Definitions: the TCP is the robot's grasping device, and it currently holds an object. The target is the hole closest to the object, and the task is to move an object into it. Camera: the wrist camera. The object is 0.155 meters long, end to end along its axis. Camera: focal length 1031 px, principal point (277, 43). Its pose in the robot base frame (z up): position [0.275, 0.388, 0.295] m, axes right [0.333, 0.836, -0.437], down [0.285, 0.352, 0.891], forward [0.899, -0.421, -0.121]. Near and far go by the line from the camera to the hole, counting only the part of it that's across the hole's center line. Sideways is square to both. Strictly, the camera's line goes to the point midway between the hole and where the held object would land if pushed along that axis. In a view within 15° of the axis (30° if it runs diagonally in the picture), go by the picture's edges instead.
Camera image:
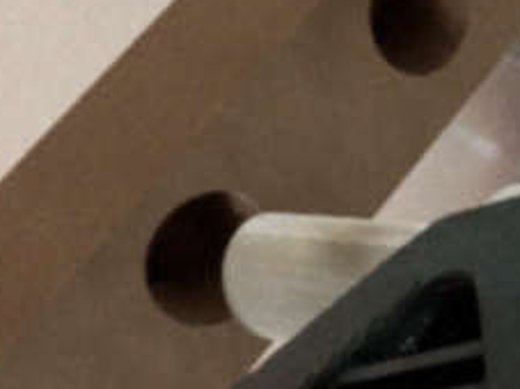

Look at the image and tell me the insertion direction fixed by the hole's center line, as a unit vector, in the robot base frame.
[0.51, -0.86, 0.00]
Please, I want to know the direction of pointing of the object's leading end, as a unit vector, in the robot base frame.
[0.56, -0.79, 0.25]
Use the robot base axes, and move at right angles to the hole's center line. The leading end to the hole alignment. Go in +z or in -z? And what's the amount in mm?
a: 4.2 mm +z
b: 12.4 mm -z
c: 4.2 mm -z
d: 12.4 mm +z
a
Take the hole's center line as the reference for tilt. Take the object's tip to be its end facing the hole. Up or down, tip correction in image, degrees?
Up 14°
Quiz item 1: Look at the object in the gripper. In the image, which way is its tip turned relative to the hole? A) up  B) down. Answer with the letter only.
B
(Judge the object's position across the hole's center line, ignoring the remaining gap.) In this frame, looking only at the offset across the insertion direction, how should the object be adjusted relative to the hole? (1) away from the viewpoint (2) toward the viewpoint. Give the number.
1
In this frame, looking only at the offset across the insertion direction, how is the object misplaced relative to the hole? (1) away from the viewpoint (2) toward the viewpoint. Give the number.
2
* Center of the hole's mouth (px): (210, 260)
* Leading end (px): (272, 275)
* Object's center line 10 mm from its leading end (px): (319, 281)
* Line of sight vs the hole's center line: 36 deg
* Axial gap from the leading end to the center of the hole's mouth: 25.5 mm
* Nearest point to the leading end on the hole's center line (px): (302, 321)
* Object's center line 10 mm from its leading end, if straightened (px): (316, 303)
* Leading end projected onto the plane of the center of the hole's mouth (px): (181, 218)
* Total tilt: 15 deg
